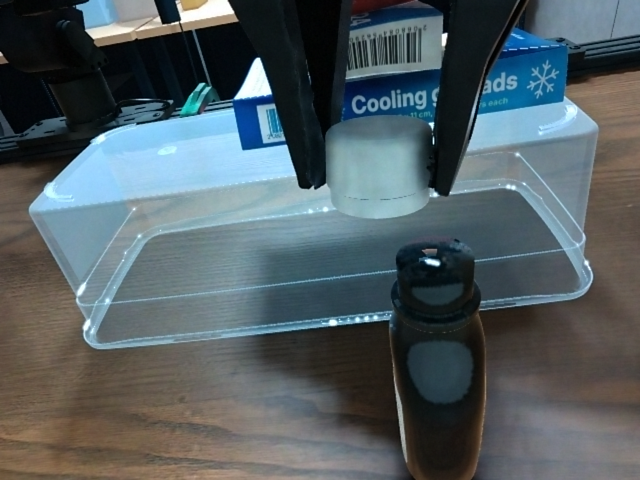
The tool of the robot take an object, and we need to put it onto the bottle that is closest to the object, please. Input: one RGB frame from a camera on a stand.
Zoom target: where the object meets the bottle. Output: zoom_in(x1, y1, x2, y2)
zoom_in(260, 70, 580, 390)
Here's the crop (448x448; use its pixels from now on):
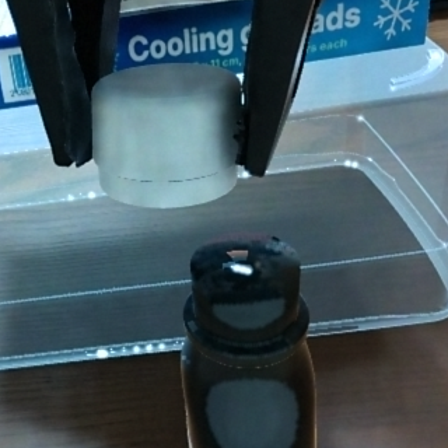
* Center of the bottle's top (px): x=244, y=263
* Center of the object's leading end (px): x=167, y=179
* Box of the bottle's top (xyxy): [190, 231, 301, 299]
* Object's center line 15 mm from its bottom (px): x=165, y=110
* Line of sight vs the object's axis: 67°
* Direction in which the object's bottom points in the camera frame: [0.09, 0.88, 0.47]
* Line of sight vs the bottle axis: 50°
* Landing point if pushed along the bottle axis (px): x=175, y=259

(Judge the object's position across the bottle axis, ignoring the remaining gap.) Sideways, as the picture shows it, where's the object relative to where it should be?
Too far left

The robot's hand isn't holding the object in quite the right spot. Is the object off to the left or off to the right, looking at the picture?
It's off to the left.

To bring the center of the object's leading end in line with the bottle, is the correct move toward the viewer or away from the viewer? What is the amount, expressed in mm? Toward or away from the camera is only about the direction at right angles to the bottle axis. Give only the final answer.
Toward, 2.5 mm

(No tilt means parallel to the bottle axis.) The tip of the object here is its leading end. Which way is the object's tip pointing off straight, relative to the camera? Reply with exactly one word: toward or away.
toward

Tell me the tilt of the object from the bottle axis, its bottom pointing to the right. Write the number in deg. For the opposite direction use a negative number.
-3
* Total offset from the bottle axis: 15.7 mm
